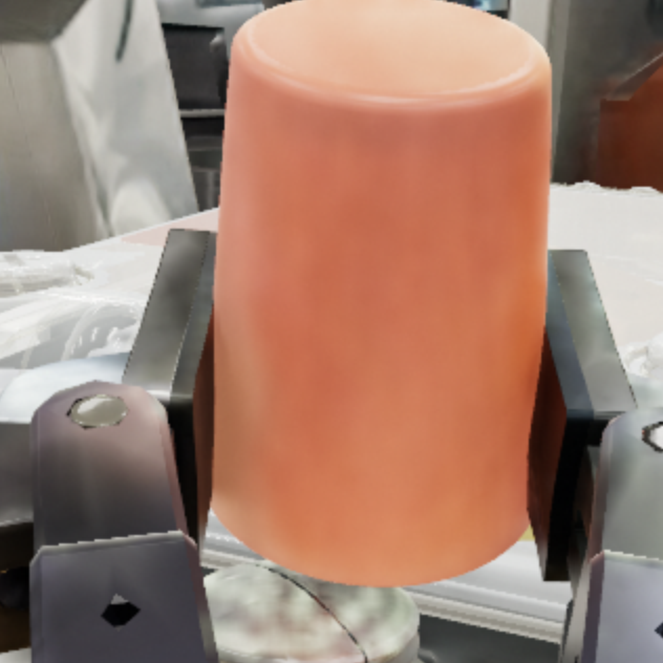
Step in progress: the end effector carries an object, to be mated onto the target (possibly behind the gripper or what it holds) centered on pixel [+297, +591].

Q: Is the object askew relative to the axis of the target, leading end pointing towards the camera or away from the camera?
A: away
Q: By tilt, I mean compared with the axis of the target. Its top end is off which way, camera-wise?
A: Toward the camera.
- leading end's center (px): (370, 475)
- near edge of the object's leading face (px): (370, 593)
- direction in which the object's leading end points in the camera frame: [-0.04, 0.78, 0.62]
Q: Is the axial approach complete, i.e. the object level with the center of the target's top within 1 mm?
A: no
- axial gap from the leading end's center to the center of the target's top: 16 mm
